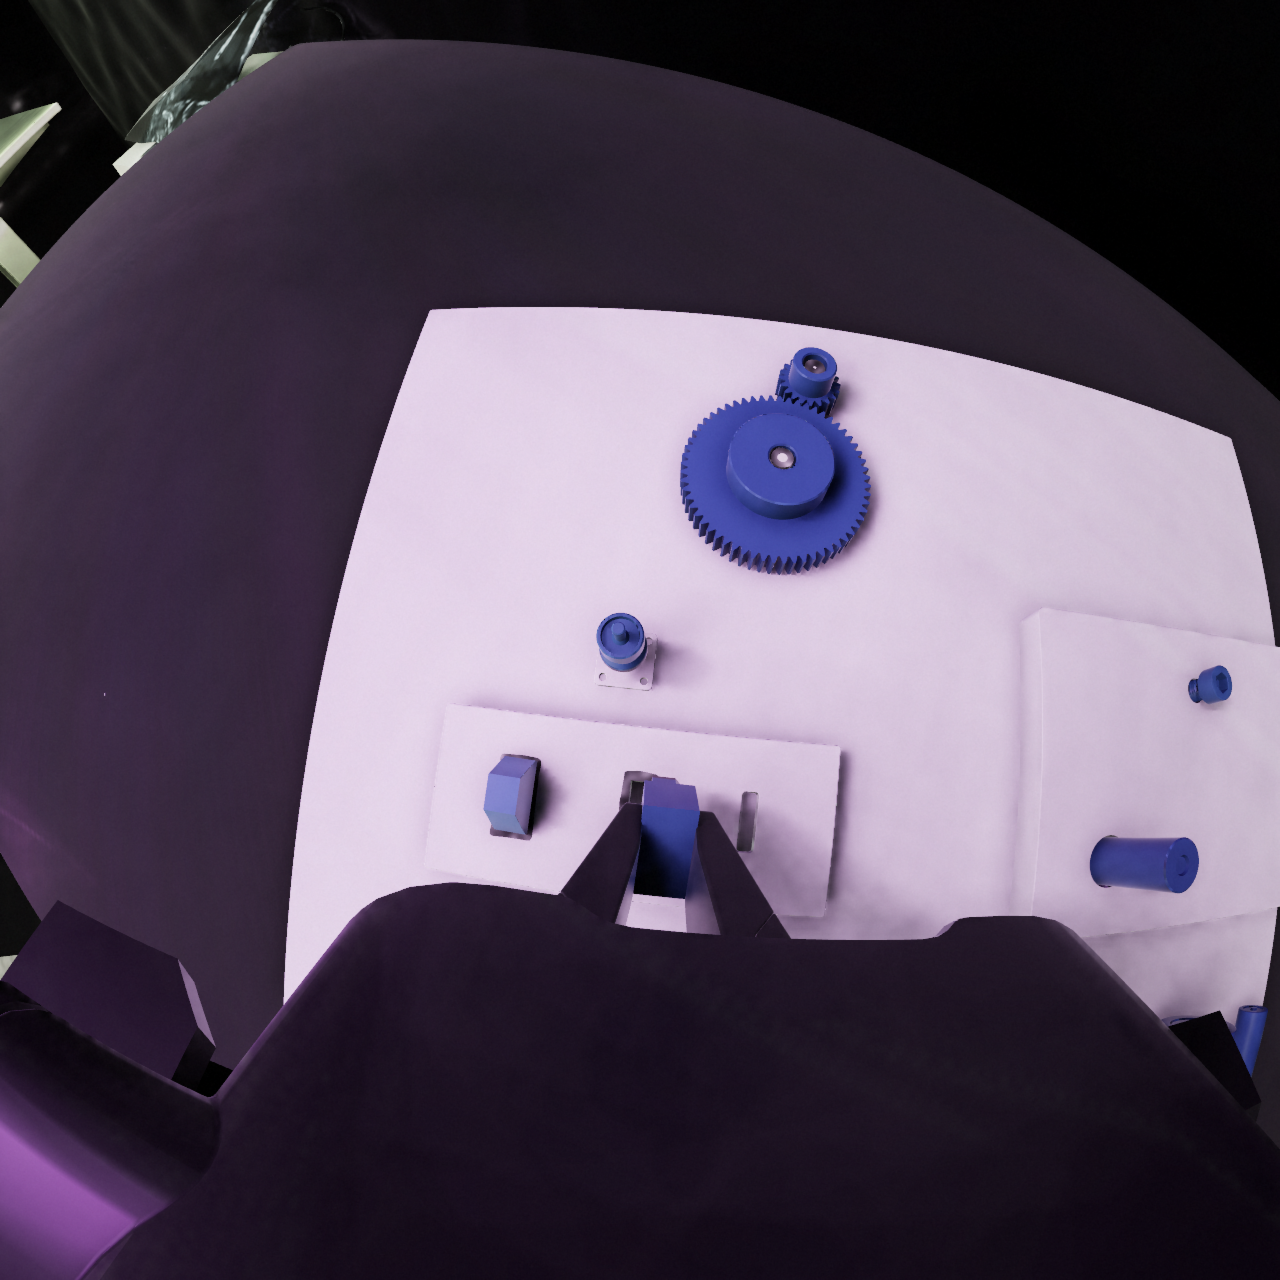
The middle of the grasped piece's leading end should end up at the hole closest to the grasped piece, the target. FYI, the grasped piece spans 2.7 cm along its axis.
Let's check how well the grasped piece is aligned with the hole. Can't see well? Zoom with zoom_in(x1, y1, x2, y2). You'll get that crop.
zoom_in(580, 720, 720, 860)
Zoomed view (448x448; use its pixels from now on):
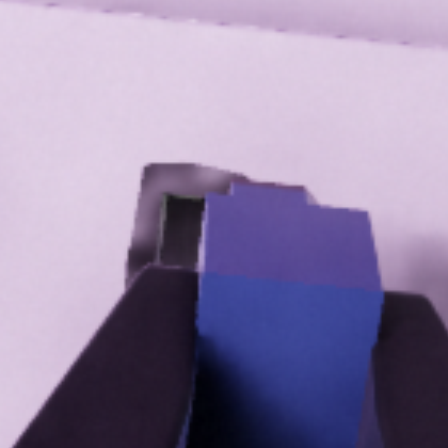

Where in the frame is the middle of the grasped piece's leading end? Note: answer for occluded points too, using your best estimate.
(267, 282)

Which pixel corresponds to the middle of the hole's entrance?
(205, 300)

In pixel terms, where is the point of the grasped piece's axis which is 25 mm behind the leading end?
(272, 417)

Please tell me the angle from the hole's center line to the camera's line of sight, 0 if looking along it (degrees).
2°

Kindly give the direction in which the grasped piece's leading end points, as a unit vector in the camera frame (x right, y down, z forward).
[0.02, -0.11, 0.99]

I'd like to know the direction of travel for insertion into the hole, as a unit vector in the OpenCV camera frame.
[0.04, 0.25, 0.97]

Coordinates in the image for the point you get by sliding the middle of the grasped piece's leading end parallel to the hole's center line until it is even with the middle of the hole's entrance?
(268, 281)

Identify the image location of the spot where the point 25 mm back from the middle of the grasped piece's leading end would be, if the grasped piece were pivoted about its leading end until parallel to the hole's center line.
(266, 285)

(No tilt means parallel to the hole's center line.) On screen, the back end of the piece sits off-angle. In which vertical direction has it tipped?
Down

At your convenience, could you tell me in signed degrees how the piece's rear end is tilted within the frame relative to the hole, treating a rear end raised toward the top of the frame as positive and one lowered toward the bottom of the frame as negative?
-21°

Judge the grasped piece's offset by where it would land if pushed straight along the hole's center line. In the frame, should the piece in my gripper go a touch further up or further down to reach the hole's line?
down

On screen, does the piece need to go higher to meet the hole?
No

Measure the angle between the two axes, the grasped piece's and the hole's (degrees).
21°
